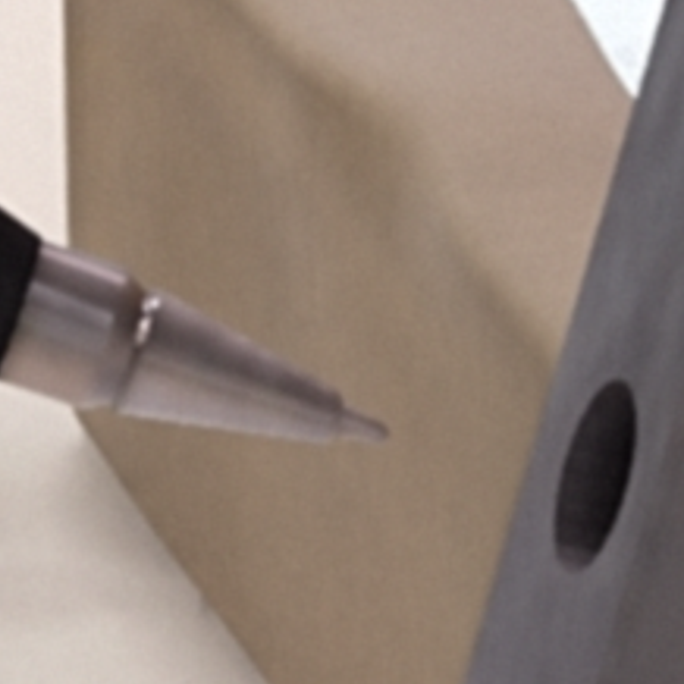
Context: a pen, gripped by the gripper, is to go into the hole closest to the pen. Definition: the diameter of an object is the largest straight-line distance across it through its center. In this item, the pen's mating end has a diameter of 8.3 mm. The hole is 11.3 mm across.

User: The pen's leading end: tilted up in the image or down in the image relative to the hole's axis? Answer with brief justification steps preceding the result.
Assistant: Leading end at (387, 436)
20 mm back along its center line: (52, 320)
If it were straight, that would be at (57, 350)
The difference has a component of 27.2 px up in the image
At about 17.84 px/mm, that's 27.2 / 17.84 = 1.5 mm
Its rear end leans asin(1.5 / 20) = 4° that way, so its leading end points down in the image
=> down
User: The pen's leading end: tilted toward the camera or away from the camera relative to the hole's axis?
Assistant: toward
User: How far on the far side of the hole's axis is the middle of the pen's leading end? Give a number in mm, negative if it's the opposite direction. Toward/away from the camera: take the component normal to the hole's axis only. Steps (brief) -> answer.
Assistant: Leading end at (387, 436), hole at (594, 476)
Gap along the axis ≈ 10.0 mm
Pushed straight in, it lands at (548, 478)
Its miss has a component of 45.0 px away from the camera
Scale that way ≈ 5.91 px/mm
Offset = 45.0 / 5.91 = 7.6 mm
=> 7.6
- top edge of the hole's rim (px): (620, 378)
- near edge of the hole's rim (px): (628, 485)
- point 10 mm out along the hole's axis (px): (431, 433)
